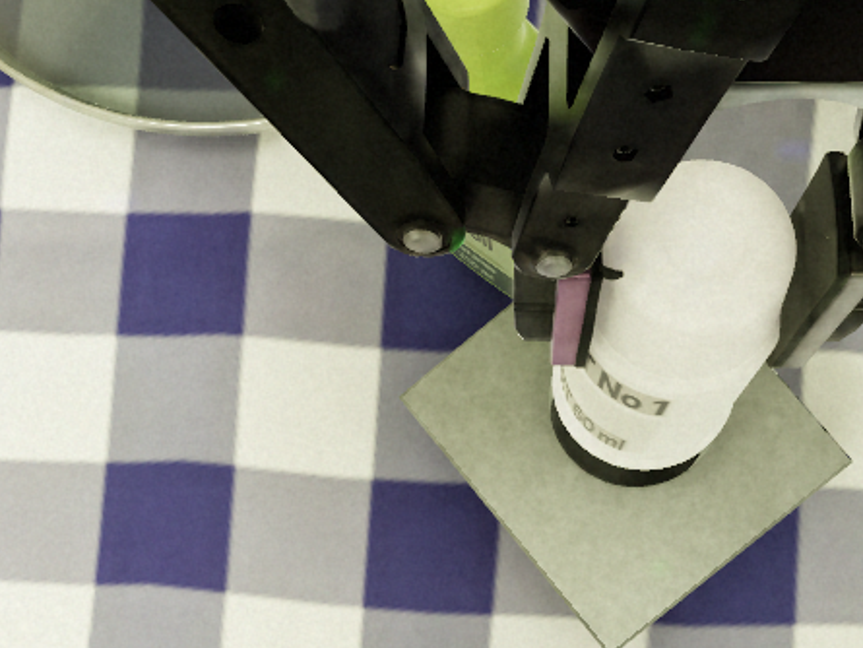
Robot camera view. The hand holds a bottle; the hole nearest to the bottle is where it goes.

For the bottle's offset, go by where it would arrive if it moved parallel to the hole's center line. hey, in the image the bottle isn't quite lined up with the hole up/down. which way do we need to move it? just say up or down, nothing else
down

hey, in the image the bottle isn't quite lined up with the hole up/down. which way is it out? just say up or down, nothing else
up
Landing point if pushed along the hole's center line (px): (637, 393)
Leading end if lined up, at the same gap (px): (640, 390)

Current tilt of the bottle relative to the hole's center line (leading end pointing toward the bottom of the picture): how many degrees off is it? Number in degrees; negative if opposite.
6.4

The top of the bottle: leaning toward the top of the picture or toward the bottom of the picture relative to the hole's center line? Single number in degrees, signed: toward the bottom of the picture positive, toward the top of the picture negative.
-6.4
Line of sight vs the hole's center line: 12.3 deg
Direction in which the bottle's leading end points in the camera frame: [0.03, 0.15, 0.99]
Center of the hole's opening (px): (635, 401)
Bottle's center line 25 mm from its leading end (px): (659, 343)

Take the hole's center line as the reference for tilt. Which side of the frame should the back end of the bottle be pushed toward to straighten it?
Left
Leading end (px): (642, 382)
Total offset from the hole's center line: 2 mm
